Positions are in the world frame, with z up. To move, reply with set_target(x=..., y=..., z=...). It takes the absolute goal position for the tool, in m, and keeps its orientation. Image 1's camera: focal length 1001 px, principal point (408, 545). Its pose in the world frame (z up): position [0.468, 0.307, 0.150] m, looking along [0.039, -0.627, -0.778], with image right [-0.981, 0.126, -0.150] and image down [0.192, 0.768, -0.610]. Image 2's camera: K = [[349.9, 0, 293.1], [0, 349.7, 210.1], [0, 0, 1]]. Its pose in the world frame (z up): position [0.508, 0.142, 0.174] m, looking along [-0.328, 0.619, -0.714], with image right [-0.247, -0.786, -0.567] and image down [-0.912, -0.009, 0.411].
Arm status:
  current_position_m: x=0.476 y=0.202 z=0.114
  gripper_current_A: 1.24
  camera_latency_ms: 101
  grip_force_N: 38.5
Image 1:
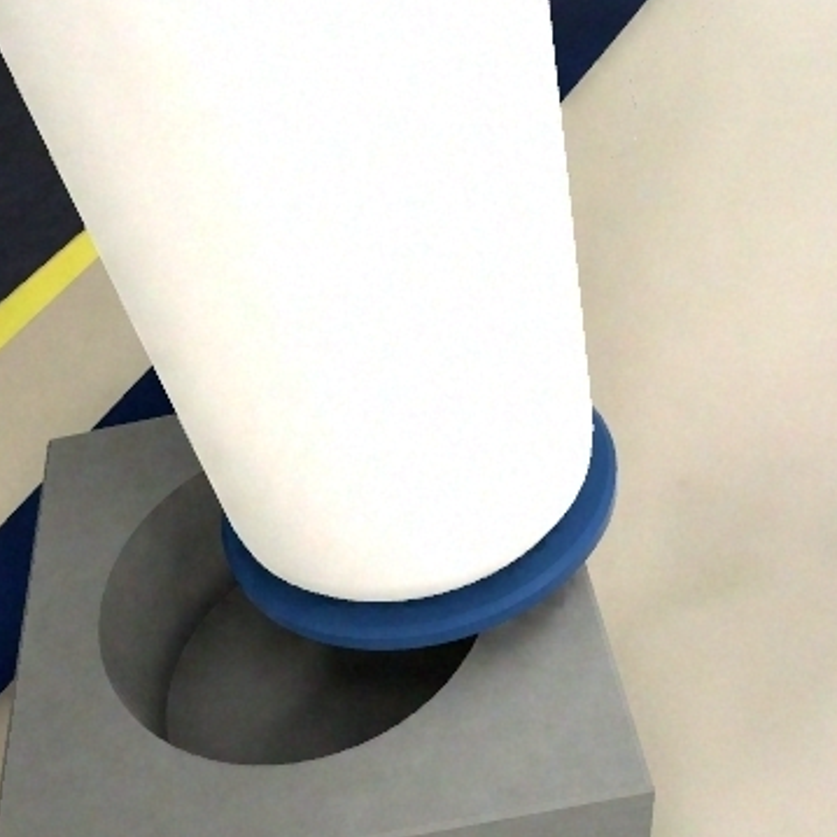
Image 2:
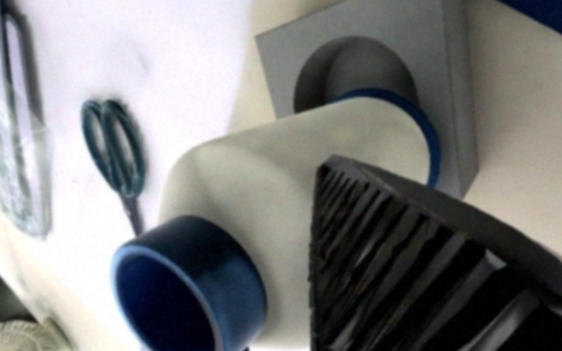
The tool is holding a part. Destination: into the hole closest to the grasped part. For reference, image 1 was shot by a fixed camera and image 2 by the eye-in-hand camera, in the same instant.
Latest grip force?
38.5 N
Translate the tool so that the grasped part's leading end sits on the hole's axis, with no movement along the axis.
set_target(x=0.496, y=0.209, z=0.114)
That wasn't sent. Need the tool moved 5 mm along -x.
set_target(x=0.471, y=0.202, z=0.114)
